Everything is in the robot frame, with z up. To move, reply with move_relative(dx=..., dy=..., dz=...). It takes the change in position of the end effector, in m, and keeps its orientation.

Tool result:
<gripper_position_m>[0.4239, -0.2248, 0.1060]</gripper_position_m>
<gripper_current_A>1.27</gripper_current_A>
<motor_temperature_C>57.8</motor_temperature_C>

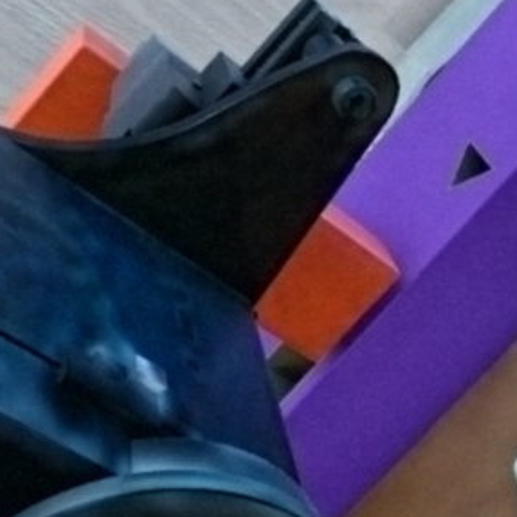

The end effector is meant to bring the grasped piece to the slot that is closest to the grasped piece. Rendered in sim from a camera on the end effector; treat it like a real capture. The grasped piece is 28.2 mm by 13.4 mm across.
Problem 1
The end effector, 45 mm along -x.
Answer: move_relative(dx=-0.0450, dy=0.0000, dz=0.0000)
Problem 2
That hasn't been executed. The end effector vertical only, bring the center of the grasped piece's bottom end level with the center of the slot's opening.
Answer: move_relative(dx=0.0000, dy=0.0000, dz=-0.0041)
